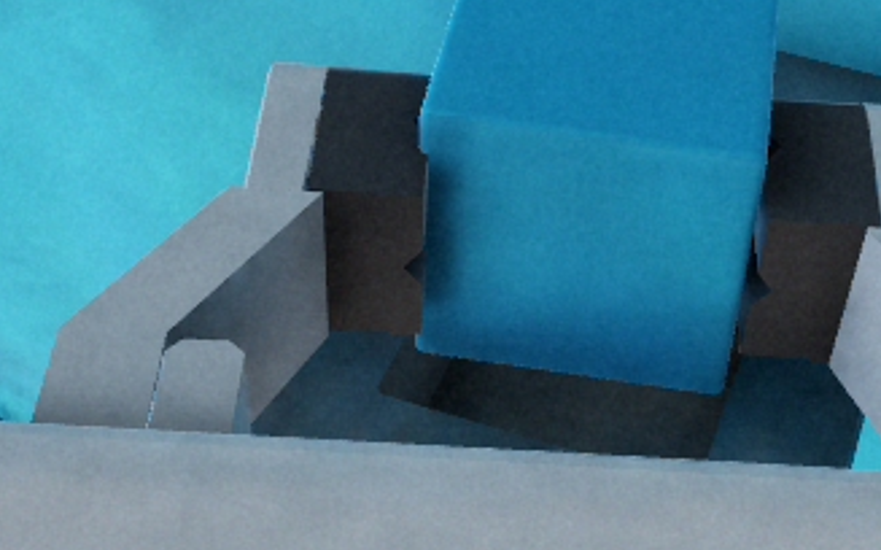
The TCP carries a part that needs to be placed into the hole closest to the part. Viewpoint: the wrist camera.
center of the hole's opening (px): x=581, y=332
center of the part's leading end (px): x=585, y=276
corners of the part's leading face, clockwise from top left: x=464, y=167, x=739, y=206, x=722, y=399, x=412, y=354
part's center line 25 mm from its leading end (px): x=607, y=73
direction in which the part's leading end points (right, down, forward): [-0.09, 0.75, 0.66]
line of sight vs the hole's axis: 45°
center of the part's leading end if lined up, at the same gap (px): x=586, y=290
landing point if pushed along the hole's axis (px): x=580, y=318

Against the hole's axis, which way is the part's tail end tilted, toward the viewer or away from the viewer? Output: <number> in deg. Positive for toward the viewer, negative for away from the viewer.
1

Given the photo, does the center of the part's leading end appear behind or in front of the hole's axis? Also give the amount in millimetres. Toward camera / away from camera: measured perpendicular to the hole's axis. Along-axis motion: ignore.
behind, 1.9 mm

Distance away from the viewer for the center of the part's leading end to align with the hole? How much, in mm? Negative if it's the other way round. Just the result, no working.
-1.9

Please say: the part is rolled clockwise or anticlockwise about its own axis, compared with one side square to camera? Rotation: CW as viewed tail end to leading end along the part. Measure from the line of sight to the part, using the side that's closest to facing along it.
clockwise

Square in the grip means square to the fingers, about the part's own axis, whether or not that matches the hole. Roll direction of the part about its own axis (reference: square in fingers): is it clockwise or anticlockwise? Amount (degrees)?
clockwise, 7°

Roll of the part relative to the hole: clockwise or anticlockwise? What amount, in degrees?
anticlockwise, 10°

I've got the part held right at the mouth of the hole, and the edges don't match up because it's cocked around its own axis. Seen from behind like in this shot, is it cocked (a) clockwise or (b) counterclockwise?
b
